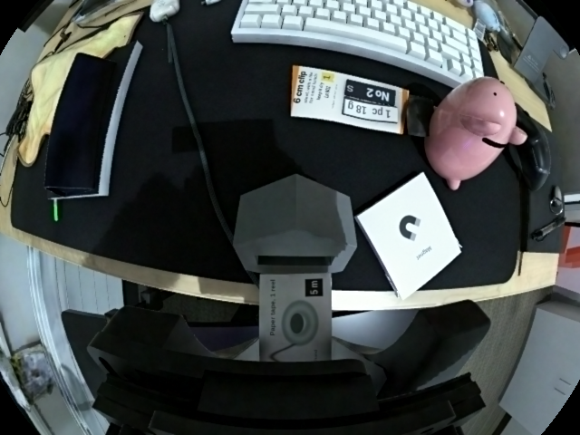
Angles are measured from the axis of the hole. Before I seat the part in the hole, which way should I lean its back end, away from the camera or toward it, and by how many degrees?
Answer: Toward the camera, by 13 degrees.
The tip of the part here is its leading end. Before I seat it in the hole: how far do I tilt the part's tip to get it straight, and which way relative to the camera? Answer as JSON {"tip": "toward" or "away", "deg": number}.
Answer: {"tip": "away", "deg": 13}
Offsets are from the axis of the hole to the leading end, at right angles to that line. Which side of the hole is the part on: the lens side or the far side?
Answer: the far side
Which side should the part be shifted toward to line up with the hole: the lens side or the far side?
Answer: the lens side
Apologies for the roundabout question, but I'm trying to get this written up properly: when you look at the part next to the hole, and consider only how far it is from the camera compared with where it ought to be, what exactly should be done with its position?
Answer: Move it closer to the camera
